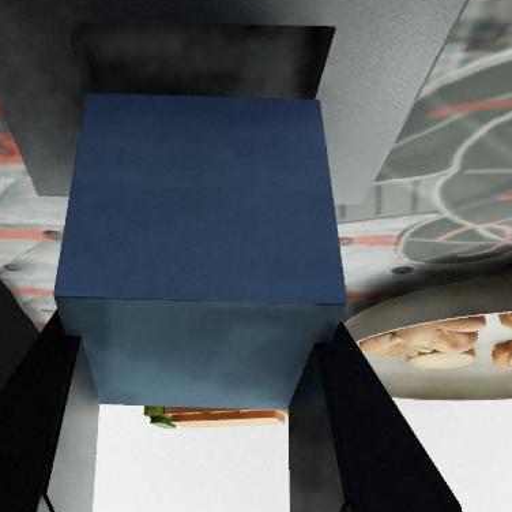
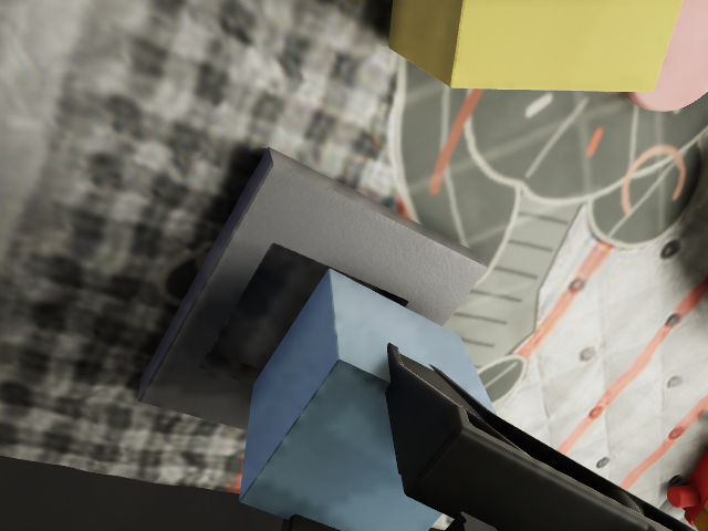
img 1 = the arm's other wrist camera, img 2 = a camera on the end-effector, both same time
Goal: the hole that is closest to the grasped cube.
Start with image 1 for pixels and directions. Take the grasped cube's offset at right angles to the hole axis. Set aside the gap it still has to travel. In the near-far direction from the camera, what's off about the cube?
It's too far from the camera.

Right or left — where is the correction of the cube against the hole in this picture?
Left

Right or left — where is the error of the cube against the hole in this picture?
Right

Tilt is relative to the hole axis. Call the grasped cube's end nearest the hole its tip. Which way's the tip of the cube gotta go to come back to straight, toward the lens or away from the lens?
Toward

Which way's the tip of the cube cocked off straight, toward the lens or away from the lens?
Away

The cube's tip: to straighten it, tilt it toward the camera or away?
Toward, by 10°.
